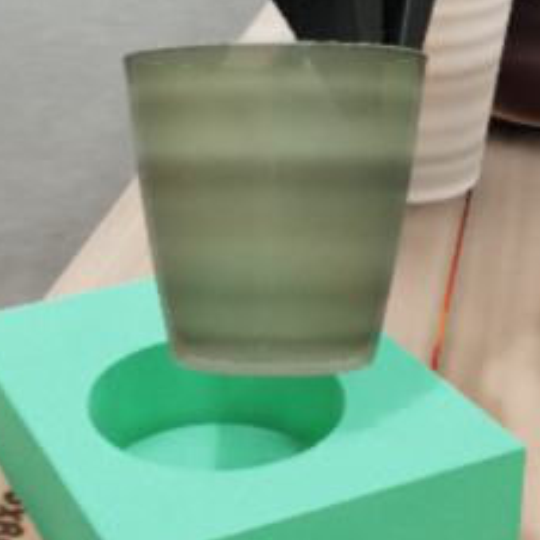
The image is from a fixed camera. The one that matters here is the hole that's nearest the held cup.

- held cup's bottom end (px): (272, 364)
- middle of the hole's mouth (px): (215, 397)
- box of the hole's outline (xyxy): [87, 335, 345, 471]
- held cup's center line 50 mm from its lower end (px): (273, 176)
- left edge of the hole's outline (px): (87, 398)
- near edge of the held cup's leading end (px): (275, 377)
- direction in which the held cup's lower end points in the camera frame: [0.00, 1.00, 0.02]
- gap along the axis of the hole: 10.9 mm
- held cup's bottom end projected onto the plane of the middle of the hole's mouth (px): (272, 399)

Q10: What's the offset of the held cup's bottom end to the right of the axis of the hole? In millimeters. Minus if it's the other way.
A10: 15.4

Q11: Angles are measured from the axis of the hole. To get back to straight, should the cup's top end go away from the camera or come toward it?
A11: Toward

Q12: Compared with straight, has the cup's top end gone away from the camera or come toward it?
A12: Away
